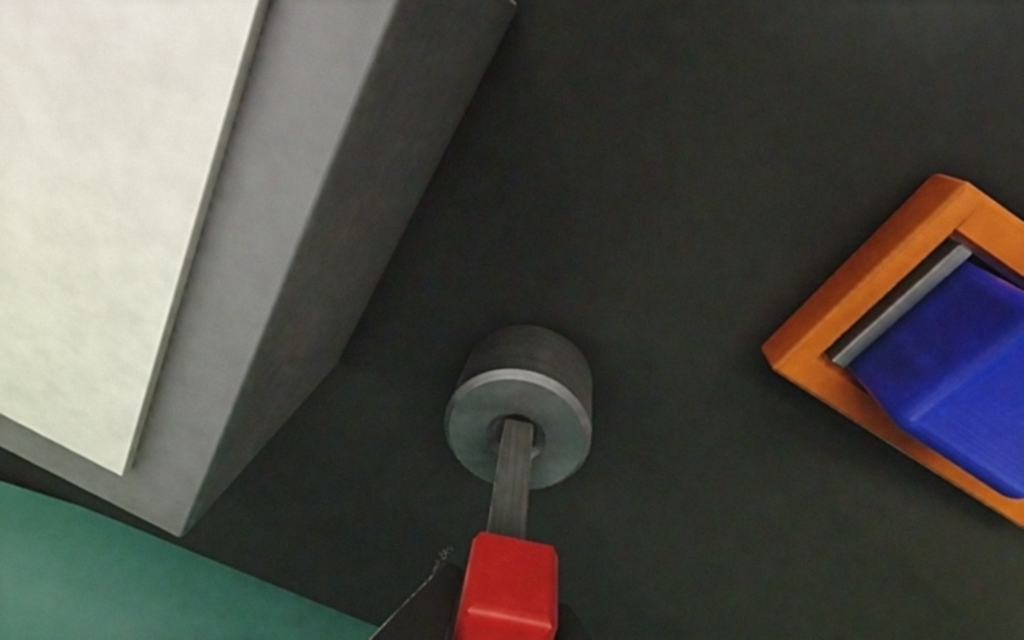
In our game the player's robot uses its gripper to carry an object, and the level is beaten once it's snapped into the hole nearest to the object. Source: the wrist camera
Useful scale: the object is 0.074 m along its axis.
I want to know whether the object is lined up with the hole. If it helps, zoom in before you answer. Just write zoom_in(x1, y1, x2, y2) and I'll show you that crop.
zoom_in(450, 350, 600, 500)
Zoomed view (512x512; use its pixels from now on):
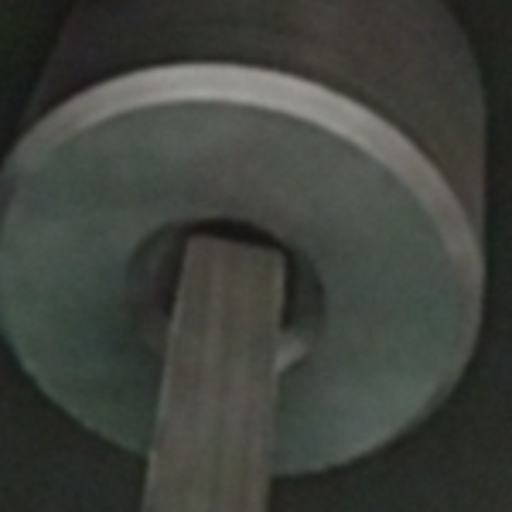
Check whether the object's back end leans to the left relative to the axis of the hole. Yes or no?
No
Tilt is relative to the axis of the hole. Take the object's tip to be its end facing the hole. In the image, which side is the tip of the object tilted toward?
Left
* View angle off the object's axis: 36.2°
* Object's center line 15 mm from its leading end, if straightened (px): [203, 399]
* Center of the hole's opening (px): [223, 297]
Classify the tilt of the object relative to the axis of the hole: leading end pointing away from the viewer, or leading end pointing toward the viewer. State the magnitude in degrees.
2.4° away
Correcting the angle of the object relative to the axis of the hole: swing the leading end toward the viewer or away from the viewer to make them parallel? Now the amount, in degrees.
2.4° toward
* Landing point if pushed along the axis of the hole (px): [234, 259]
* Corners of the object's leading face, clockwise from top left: [191, 228], [286, 247], [267, 324], [175, 305]
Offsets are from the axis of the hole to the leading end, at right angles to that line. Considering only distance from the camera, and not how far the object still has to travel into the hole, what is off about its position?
It is too close to the camera
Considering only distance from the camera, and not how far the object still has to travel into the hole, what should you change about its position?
Move it farther from the camera
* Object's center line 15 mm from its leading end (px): [216, 395]
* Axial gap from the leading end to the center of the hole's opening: 2.4 mm
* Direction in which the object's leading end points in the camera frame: [0.08, -0.40, 0.91]
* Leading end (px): [230, 277]
